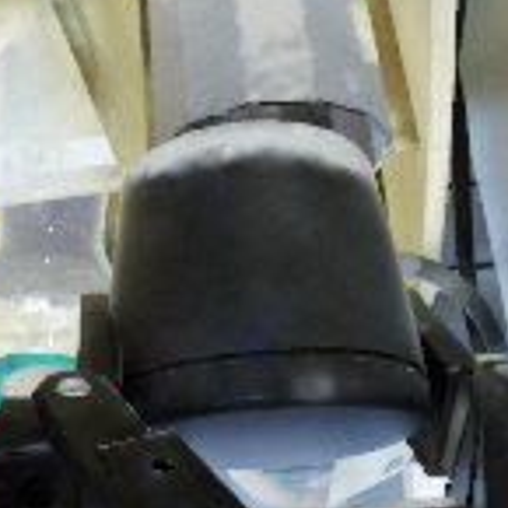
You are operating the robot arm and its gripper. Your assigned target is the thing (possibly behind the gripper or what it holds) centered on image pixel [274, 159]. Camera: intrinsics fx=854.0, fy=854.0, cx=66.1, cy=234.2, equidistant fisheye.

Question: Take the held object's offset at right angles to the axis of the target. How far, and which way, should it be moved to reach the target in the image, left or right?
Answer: 6 mm right
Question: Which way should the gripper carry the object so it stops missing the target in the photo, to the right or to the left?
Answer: It should carry it to the right.
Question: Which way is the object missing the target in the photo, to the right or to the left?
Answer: It's missing it to the left.
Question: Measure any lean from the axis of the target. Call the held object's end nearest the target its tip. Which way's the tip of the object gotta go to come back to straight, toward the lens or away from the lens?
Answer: Toward
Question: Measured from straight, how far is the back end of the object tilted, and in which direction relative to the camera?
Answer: 3.5°, toward the camera
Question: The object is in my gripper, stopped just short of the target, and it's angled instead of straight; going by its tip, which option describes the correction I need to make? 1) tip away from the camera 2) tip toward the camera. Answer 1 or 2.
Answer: 2
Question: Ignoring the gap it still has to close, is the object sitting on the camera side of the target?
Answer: Yes
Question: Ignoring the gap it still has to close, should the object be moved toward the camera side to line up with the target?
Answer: No
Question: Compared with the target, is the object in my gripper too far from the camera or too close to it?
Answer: It's too close to the camera.
